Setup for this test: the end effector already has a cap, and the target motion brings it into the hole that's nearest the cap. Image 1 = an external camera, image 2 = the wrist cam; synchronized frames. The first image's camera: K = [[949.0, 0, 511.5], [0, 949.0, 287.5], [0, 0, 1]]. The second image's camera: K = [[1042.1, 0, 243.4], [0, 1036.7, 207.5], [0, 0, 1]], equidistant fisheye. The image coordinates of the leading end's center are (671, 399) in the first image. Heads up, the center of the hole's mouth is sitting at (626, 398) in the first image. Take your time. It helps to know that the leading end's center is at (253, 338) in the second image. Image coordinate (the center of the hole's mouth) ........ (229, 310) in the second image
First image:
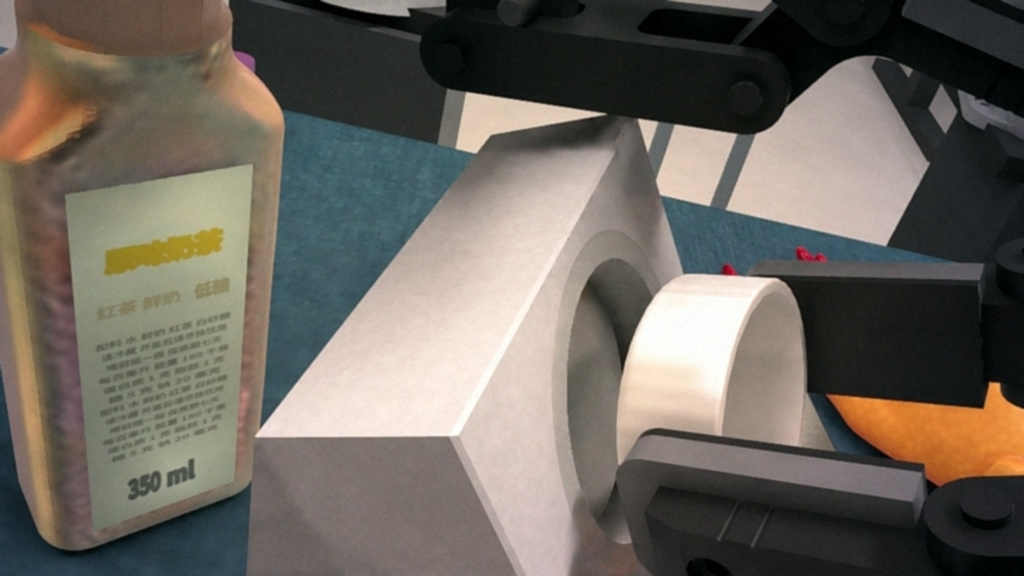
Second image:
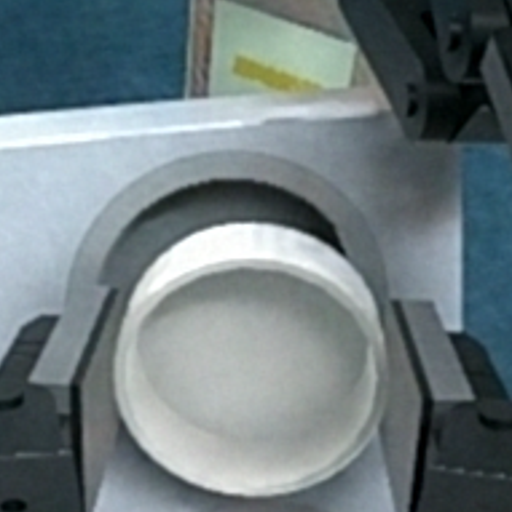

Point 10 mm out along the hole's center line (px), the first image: (687, 396)
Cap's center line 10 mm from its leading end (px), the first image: (731, 409)
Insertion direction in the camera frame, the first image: [-0.88, 0.08, 0.47]
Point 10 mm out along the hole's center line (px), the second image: (237, 331)
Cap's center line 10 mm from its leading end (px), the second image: (251, 366)
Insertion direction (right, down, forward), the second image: [-0.13, -0.24, 0.96]
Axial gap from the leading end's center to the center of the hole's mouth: 5.9 mm
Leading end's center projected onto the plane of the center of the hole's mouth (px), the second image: (248, 325)
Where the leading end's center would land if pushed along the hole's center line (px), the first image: (636, 400)

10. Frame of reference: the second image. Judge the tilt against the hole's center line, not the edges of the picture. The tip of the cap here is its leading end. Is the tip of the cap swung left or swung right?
It's swung right.

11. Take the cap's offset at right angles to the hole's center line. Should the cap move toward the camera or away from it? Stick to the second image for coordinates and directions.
toward

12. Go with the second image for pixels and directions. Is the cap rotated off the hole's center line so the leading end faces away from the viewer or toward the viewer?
Toward

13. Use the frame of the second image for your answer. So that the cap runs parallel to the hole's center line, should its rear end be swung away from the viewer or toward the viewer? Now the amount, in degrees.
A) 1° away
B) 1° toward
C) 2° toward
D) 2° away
C

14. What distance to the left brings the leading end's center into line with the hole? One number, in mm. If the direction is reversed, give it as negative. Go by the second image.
2.0

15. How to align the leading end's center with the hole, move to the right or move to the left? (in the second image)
Left

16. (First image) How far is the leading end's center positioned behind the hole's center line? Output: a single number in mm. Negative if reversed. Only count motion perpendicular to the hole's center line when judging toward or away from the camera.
4.1
